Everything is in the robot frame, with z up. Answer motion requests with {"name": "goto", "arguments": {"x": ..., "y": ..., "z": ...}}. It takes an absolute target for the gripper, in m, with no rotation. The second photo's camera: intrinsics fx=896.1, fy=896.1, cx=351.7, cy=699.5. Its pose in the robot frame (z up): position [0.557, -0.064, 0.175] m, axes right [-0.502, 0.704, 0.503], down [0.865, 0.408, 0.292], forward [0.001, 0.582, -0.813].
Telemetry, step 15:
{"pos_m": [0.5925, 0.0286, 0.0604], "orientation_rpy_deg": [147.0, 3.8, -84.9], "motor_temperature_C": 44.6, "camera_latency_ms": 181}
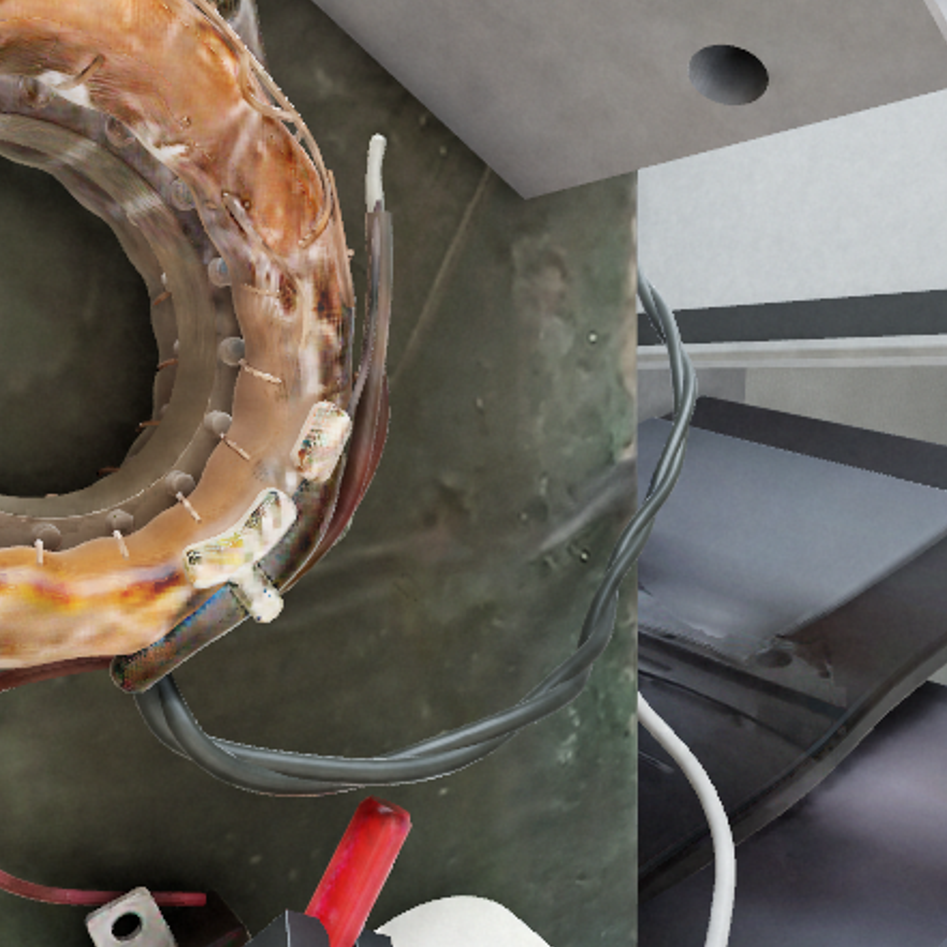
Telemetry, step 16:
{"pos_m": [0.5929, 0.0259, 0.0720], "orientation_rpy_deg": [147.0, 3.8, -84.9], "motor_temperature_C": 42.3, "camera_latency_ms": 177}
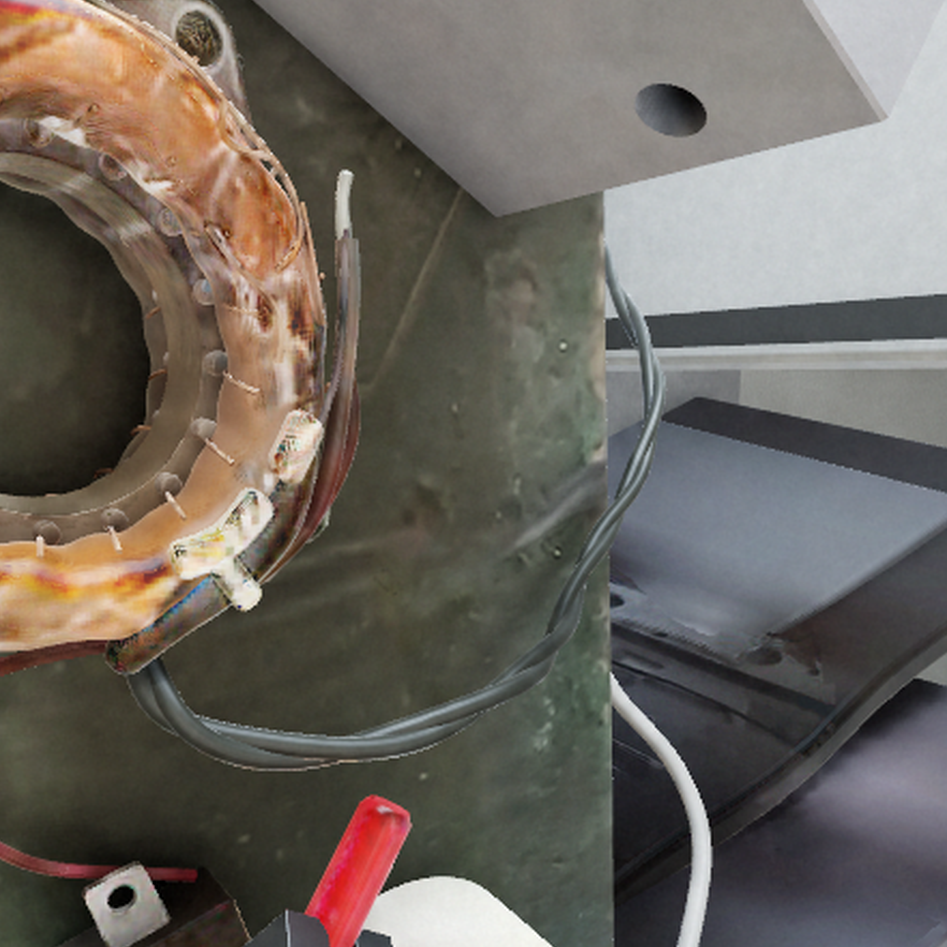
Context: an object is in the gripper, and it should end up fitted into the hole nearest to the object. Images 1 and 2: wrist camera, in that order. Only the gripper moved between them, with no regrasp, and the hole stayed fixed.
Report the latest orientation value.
[147.0, 3.8, -84.9]
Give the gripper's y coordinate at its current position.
0.0259 m
